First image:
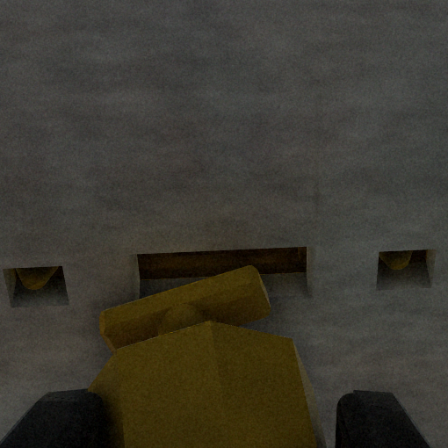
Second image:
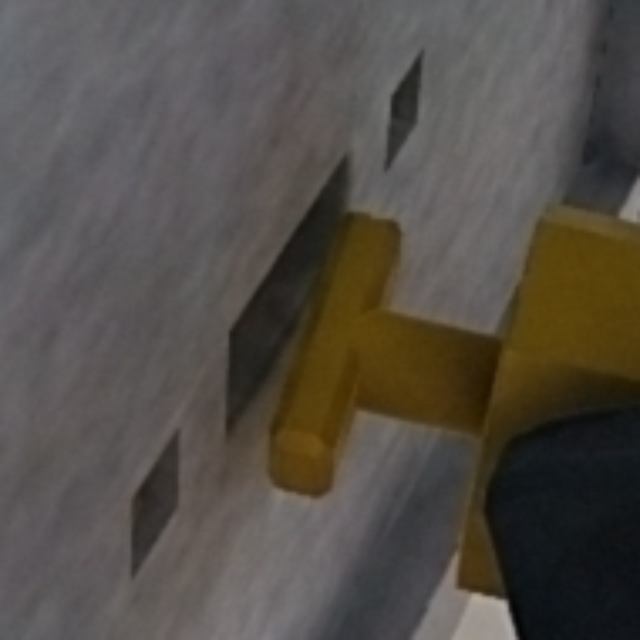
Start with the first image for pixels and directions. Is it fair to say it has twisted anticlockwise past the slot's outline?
Yes
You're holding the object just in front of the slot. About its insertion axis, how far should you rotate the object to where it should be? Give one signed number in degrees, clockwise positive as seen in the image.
+14°
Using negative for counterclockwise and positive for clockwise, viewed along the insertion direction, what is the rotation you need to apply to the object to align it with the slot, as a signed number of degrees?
+14°
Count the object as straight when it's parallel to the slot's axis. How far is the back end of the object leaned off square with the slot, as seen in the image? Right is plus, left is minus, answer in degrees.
7°
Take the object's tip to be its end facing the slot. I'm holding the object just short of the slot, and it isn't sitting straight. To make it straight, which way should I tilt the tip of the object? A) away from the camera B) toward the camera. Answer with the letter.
A
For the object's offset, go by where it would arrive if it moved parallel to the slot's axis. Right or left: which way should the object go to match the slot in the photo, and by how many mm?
Right, 4.9 mm
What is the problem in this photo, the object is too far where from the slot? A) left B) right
A
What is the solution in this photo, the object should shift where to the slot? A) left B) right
B
